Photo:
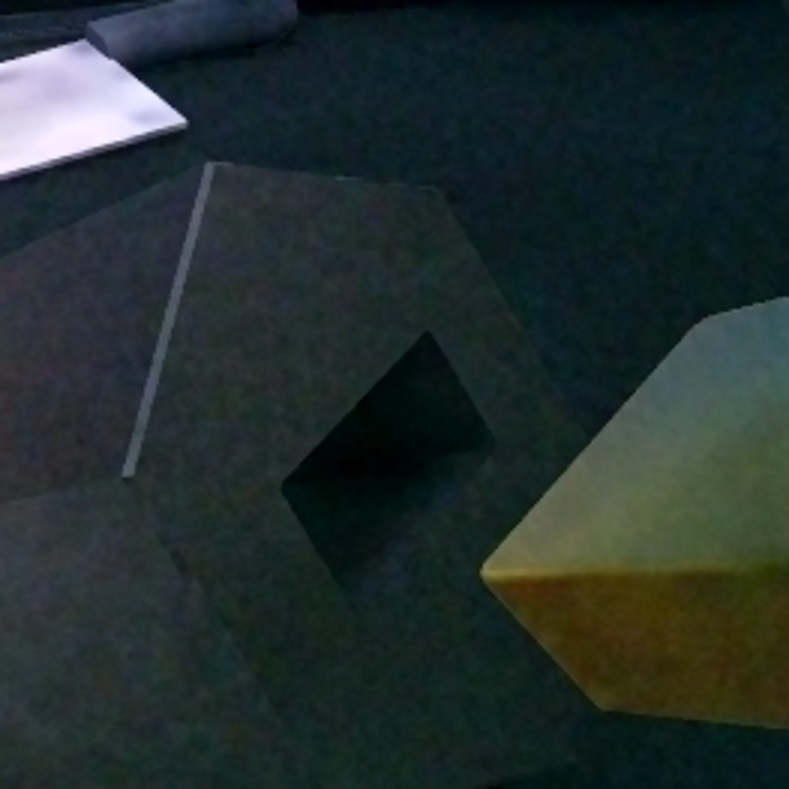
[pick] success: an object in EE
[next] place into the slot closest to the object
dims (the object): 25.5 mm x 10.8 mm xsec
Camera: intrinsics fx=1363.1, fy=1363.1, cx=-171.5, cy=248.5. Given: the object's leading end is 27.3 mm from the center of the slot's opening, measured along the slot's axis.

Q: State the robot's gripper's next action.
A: Swing the object's tail end 21° away from the camera, pivoting on its leading end. Turn it 7° clockwise, as seen from its tail end. Move the object 6 mm up in the image and 13 mm away from the camera. Then push it straight in.

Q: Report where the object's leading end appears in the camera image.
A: (647, 505)

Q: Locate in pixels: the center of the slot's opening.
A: (395, 464)

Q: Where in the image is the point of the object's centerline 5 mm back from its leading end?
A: (707, 499)

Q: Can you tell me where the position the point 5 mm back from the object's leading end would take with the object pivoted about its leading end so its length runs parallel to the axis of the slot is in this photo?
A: (728, 494)

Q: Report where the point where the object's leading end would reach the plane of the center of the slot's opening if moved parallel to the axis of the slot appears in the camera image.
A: (311, 550)

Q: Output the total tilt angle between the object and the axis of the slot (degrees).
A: 21°
